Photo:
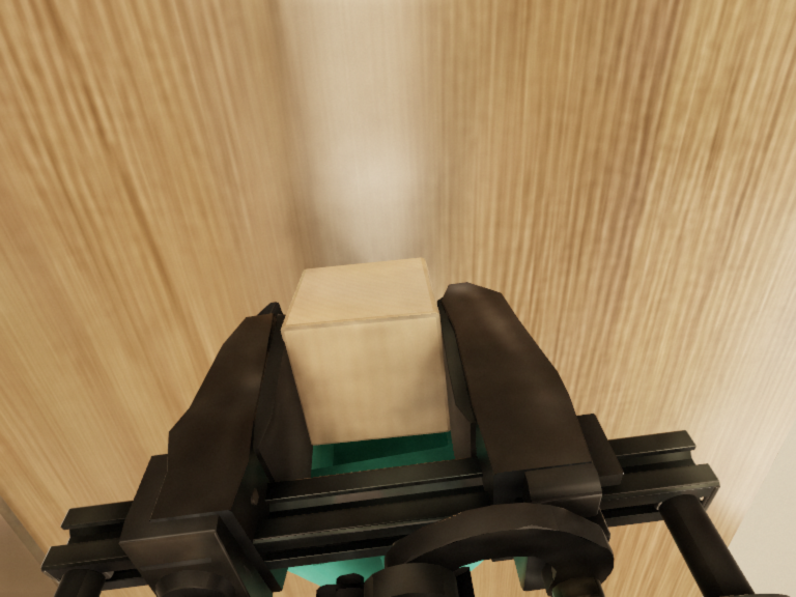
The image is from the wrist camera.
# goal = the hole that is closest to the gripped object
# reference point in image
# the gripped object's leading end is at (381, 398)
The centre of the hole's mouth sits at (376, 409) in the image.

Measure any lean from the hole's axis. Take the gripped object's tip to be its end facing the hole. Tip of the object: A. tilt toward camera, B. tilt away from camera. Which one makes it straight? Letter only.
B
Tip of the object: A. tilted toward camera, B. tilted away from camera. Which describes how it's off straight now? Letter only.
A
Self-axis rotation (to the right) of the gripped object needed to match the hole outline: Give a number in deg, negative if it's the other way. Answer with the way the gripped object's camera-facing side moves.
1.1
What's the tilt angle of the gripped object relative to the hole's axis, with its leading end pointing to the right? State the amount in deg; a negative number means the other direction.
-5.6
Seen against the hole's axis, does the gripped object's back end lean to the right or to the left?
right
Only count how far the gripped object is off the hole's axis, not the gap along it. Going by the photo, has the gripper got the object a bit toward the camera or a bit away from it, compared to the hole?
A bit toward the camera, 2 mm.
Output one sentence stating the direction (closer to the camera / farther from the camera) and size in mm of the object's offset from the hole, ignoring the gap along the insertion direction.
The object is 2 mm closer to the camera.
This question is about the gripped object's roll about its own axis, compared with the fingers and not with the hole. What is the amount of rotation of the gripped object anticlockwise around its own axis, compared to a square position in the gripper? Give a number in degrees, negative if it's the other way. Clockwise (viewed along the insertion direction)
-1.4
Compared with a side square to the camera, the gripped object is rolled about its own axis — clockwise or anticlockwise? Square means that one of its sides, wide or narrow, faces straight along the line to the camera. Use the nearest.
clockwise
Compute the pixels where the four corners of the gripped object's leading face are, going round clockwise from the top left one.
(325, 372), (438, 360), (452, 433), (308, 447)
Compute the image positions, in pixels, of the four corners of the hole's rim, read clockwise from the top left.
(319, 380), (432, 359), (448, 445), (307, 470)
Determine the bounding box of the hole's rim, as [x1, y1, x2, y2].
[307, 359, 448, 470]
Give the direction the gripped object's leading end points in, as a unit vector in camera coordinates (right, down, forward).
[0.11, 0.91, 0.41]
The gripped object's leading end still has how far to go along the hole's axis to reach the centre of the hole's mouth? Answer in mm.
4 mm
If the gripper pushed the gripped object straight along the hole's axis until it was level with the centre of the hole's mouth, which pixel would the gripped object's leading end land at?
(384, 411)
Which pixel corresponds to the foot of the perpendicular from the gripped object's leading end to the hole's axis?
(372, 396)
